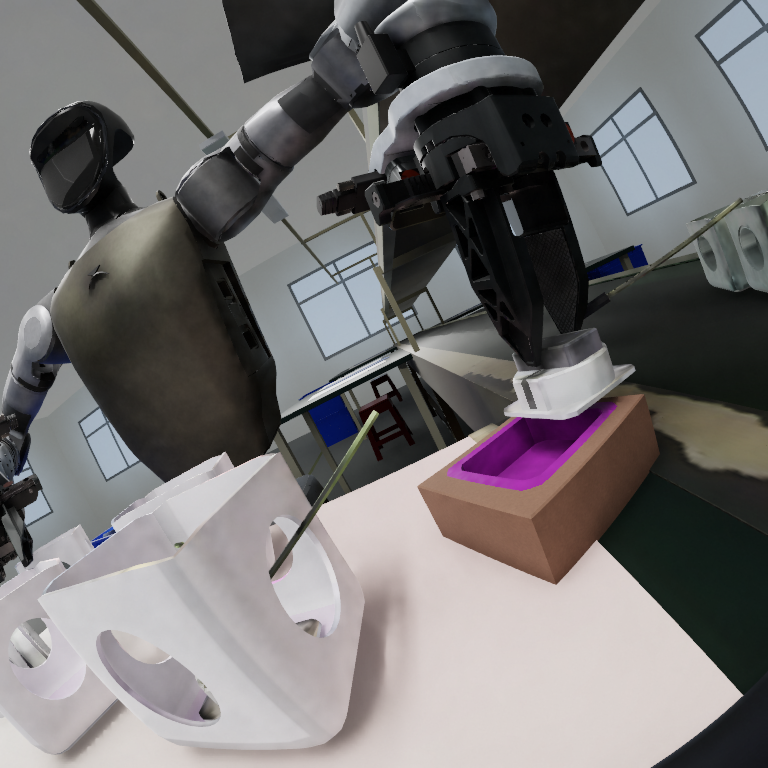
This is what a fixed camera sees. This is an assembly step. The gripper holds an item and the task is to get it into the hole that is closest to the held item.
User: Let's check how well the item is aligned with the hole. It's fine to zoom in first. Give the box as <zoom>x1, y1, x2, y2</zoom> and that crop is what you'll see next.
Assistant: <zoom>370, 250, 750, 630</zoom>
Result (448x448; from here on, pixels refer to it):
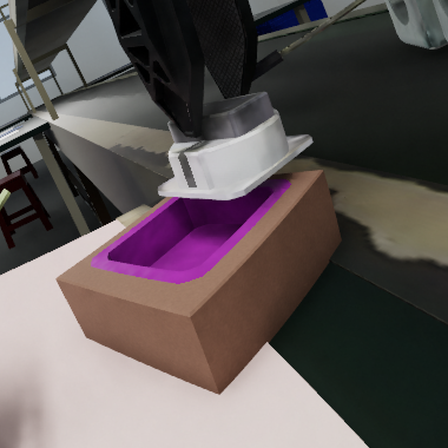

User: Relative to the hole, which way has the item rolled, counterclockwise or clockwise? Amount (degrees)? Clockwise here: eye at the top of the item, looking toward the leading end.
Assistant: Clockwise, 6 degrees

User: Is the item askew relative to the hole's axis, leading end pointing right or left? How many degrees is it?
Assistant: Left, 3 degrees

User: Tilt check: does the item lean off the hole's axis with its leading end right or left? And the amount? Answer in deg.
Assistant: Left, 3 degrees

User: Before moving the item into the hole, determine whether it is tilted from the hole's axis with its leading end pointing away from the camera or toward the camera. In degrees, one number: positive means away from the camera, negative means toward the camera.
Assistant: -1

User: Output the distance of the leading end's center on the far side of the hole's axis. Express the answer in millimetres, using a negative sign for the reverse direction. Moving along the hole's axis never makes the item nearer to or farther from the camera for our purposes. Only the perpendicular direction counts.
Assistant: 16
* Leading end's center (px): (236, 171)
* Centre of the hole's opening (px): (189, 224)
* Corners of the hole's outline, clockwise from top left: (99, 258), (187, 191), (280, 185), (191, 274)
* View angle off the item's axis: 73 degrees
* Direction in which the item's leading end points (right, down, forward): [0.40, 0.91, 0.10]
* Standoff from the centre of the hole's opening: 6 mm
